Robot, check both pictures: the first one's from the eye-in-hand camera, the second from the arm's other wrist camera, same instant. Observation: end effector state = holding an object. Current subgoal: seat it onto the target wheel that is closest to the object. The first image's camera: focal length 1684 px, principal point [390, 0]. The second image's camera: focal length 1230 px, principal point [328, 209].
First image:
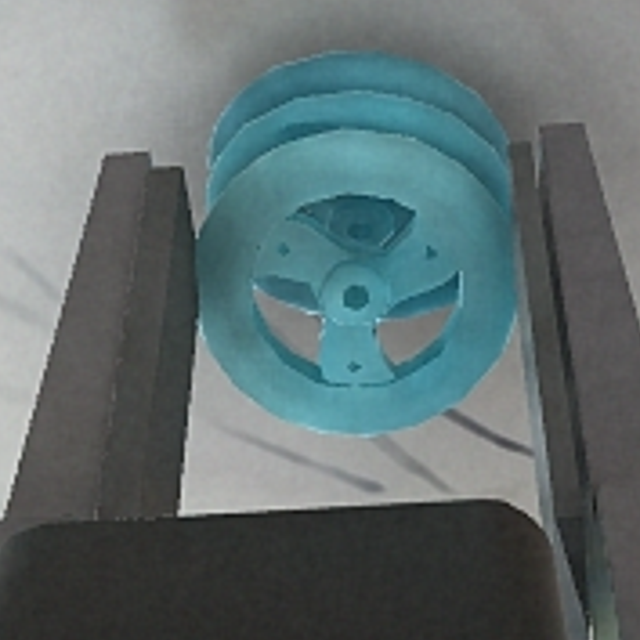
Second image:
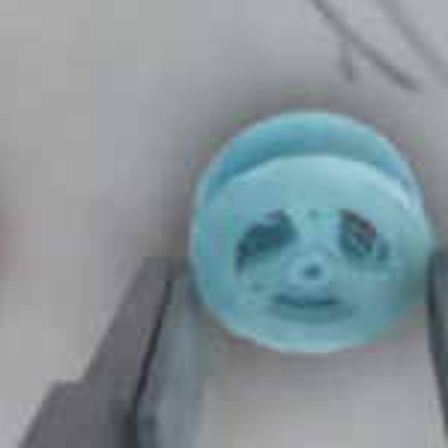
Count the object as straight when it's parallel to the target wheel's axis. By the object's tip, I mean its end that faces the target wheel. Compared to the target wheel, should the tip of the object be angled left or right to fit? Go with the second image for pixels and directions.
Left.
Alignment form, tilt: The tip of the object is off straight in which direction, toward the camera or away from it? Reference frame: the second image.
The tip is off straight by 23° toward the camera.
